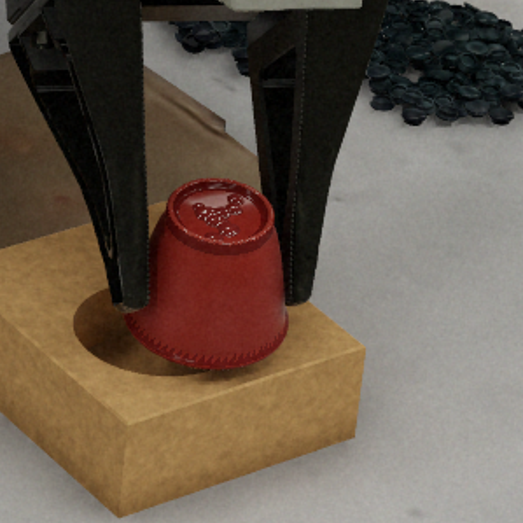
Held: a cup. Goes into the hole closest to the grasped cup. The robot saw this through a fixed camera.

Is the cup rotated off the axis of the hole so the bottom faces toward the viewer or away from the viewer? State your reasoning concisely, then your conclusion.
If it were straight, the cup would be seen about 57° from end-on
It's seen about 51° from end-on
Its top leans 57 - 51 = 6° toward the viewer, so its bottom points away from the viewer
So: away
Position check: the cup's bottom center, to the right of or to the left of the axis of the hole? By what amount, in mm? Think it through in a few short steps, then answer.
Bottom at (205, 317), hole at (159, 328)
Gap along the axis ≈ 5.4 mm
Pushed straight in, it lands at (203, 336)
Its miss has a component of 44.9 px to the right
Scale that way ≈ 4.3 px/mm
Offset = 44.9 / 4.3 = 10.4 mm
So: 10.4 mm right
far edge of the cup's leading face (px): (210, 266)
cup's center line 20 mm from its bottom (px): (215, 250)
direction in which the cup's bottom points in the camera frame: [-0.15, 0.76, 0.63]
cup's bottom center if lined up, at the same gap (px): (161, 309)
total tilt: 6°
